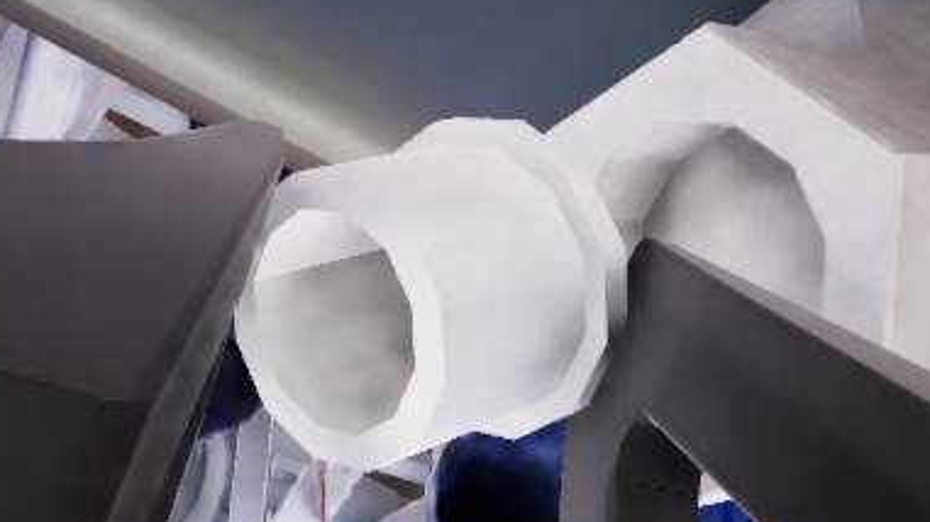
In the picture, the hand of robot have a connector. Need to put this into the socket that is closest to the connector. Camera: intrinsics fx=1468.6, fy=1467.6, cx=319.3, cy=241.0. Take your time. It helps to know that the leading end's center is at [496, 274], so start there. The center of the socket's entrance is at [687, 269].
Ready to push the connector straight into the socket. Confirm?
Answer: Not yet. Tilt the connector's tail end 10° up in the image, pivoting on its leading end. Shift the connector 3 mm toward the camera. Then push it straight in.
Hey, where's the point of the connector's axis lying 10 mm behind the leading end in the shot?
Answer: [404, 300]
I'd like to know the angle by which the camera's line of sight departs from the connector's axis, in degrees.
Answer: 41
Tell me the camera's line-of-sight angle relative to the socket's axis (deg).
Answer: 34
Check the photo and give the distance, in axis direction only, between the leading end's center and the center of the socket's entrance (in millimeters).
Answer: 20
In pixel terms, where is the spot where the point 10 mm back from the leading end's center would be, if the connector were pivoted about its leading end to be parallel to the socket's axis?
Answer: [400, 277]
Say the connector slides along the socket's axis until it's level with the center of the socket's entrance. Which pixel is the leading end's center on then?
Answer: [655, 269]
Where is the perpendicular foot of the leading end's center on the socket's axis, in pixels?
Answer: [528, 274]
